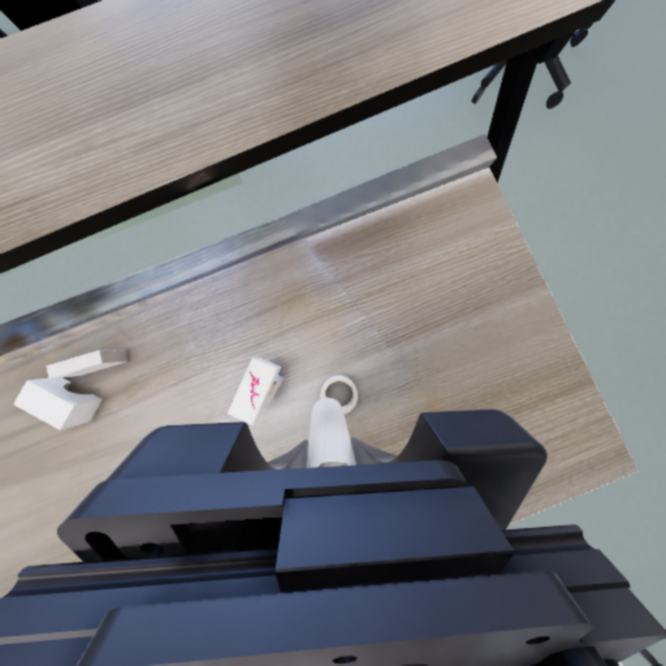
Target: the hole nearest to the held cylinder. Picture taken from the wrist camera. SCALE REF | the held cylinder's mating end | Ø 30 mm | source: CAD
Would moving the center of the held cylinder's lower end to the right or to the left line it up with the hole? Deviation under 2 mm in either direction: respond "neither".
Right
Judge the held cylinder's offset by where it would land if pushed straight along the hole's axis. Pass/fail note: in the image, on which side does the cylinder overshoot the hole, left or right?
Left
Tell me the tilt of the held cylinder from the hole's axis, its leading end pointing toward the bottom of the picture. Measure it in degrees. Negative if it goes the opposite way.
-7.3
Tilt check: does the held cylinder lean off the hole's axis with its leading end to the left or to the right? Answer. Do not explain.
Left
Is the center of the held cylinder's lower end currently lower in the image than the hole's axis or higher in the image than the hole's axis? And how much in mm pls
Lower, 8.1 mm
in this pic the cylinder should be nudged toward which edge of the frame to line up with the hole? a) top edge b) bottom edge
a
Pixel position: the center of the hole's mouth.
(339, 395)
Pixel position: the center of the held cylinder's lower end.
(327, 413)
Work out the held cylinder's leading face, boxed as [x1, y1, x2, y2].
[311, 397, 343, 428]
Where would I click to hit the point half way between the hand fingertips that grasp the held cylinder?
(328, 443)
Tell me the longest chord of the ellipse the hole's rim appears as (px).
30 px
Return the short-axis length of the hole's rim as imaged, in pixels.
29 px
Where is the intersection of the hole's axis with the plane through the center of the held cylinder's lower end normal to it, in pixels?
(339, 404)
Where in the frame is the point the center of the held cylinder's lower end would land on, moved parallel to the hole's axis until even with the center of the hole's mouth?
(328, 403)
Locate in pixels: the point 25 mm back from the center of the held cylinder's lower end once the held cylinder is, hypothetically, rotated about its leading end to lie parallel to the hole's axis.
(326, 422)
